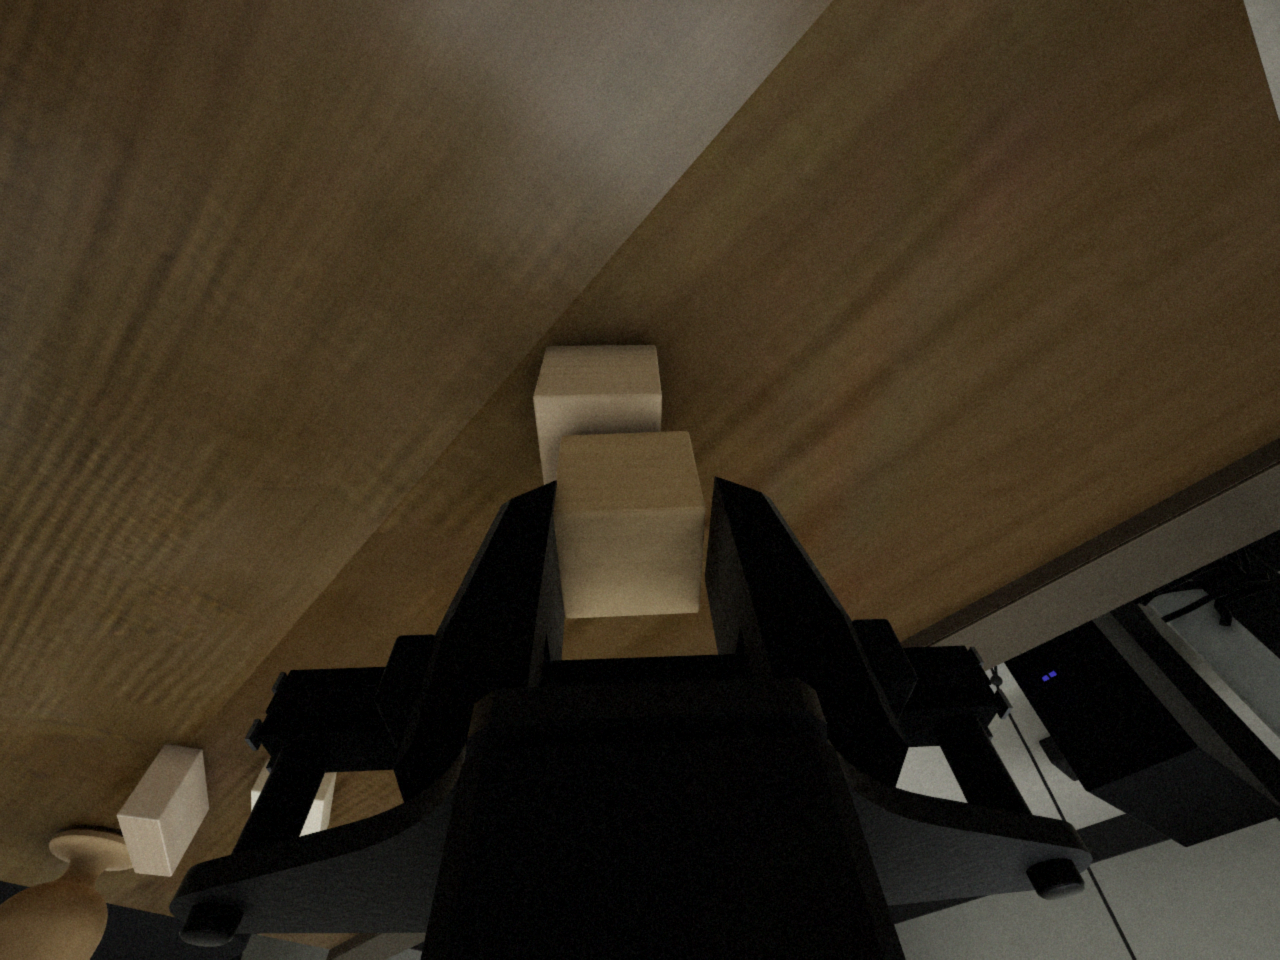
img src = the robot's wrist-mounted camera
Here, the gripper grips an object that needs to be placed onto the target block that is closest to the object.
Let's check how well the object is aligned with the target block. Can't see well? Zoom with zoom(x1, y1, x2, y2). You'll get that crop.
zoom(500, 340, 770, 610)
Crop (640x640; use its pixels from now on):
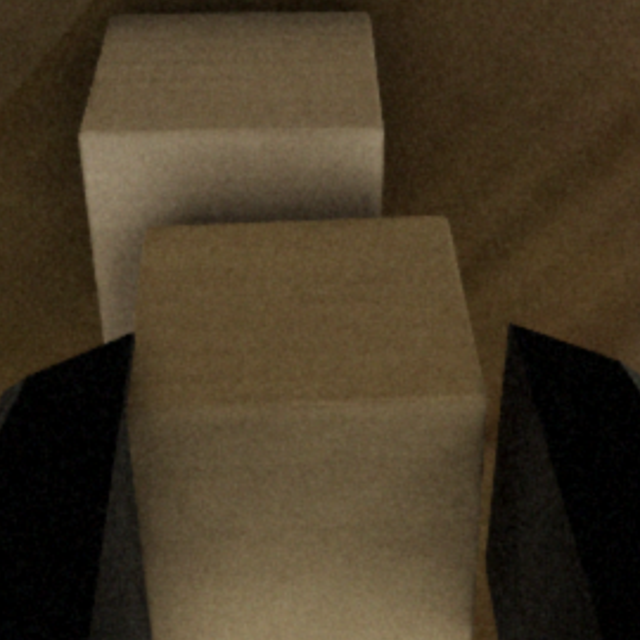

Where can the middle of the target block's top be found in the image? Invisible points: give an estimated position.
(237, 261)

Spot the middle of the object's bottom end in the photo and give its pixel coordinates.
(301, 340)

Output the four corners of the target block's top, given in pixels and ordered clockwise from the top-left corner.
(75, 133), (385, 129), (379, 373), (106, 378)

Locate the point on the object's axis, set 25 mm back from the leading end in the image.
(308, 515)

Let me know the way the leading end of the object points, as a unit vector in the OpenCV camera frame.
[-0.04, -0.58, 0.82]

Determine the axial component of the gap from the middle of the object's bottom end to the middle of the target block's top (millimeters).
3 mm

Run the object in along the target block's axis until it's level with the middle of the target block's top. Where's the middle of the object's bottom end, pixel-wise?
(301, 321)

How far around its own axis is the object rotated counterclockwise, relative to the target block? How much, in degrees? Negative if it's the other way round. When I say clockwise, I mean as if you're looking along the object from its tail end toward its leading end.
1.1

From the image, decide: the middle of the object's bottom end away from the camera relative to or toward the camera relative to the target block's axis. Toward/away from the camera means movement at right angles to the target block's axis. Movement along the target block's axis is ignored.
Away

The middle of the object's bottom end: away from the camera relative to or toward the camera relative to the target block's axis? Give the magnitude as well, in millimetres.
Away, 7 mm

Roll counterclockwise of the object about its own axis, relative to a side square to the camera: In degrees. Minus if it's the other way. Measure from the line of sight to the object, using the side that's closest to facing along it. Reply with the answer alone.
0.1

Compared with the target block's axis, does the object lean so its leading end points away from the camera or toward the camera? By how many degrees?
Away, 0.9°
